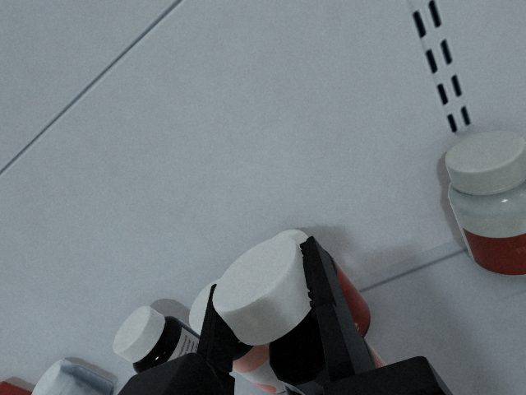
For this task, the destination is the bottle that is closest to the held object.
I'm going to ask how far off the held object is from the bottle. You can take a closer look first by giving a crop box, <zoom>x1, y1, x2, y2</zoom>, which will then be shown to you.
<zoom>180, 125, 450, 395</zoom>
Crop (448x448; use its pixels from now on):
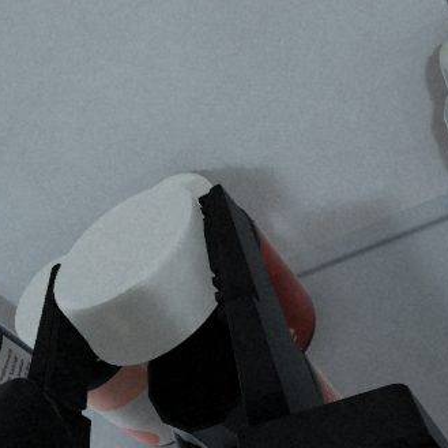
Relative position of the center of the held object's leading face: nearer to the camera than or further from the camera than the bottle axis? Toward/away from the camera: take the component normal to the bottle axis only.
nearer
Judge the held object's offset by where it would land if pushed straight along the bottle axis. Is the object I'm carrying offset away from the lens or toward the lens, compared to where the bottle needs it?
It's offset toward the lens.
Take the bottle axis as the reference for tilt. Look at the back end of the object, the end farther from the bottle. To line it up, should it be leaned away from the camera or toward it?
Toward it
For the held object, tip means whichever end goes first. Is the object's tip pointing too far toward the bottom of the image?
Yes
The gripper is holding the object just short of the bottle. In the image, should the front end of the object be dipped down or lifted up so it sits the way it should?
up
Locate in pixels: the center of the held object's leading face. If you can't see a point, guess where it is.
(158, 288)
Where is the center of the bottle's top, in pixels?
(197, 362)
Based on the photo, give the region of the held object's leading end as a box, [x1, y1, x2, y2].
[90, 228, 232, 365]
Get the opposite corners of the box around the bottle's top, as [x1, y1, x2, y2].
[147, 304, 253, 431]
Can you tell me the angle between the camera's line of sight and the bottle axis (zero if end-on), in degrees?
39 deg
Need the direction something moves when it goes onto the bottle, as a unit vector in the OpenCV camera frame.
[0.56, 0.70, 0.45]
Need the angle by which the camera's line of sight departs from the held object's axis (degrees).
58 deg
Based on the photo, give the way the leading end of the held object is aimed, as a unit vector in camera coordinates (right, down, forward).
[0.56, 0.79, 0.25]
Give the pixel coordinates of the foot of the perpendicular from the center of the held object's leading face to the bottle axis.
(125, 295)
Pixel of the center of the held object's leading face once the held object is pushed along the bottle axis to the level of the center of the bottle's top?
(229, 358)
